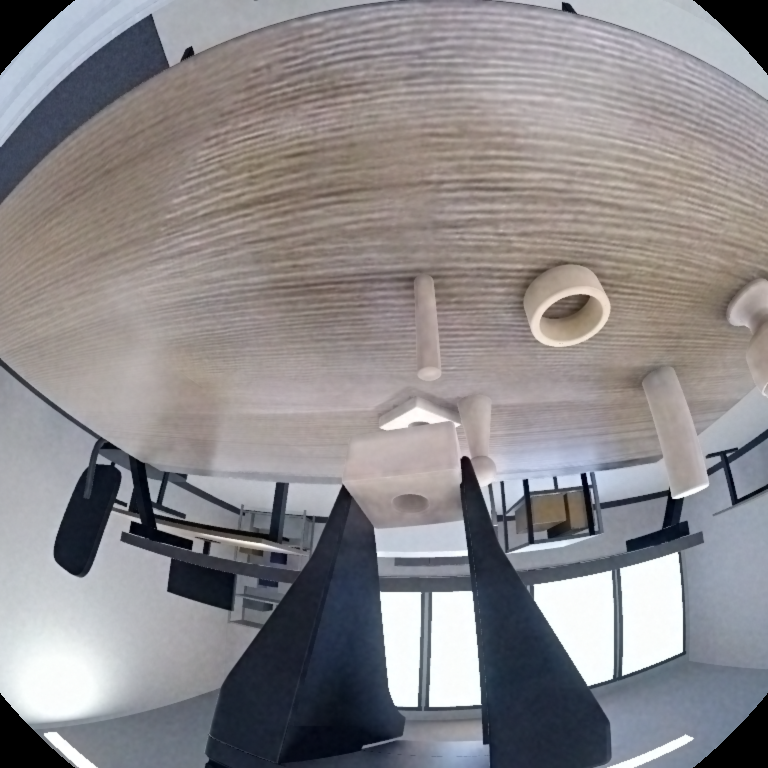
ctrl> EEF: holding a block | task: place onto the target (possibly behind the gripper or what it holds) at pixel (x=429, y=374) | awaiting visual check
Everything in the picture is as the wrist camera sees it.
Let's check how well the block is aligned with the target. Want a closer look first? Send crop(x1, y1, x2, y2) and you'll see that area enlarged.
crop(300, 310, 530, 540)
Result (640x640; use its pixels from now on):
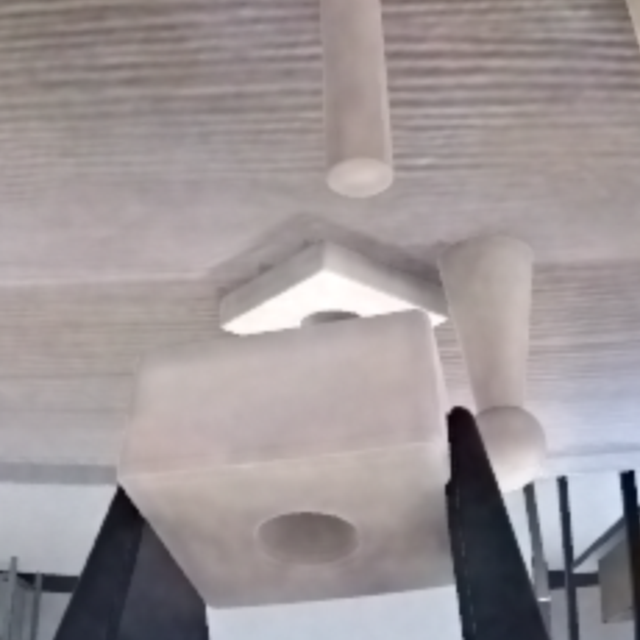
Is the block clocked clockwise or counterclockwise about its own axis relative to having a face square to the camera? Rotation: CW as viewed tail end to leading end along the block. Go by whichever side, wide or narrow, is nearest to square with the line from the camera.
counterclockwise
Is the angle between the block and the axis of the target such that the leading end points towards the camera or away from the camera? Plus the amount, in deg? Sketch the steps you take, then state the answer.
If it were straight, the block would be seen about 70° from end-on
It's seen about 53° from end-on
Its tail end leans 70 - 53 = 17° towards the camera, so its leading end points away from the camera
Final answer: 17° away
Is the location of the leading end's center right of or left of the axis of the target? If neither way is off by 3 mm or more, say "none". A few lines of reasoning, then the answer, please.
Leading end at [310, 414], target at [359, 180]
Gap along the axis ≈ 32.1 mm
Pushed straight on, it lands at [308, 168]
Its miss has a component of 50.5 px left
Scale that way ≈ 7.97 px/mm
Offset = 50.5 / 7.97 = 6.3 mm
Final answer: left
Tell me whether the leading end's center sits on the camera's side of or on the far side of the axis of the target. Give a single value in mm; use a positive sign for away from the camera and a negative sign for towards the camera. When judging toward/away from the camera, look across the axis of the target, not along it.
-2.9
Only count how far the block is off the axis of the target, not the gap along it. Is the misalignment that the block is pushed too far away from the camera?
No
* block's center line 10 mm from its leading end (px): [308, 492]
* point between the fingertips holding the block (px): [320, 463]
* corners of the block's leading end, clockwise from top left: [132, 349], [428, 302], [463, 467], [217, 499]
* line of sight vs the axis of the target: 56°
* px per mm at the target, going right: 7.9
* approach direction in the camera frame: [0.03, -0.84, 0.54]
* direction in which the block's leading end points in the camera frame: [0.07, -0.64, 0.76]
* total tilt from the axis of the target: 18°
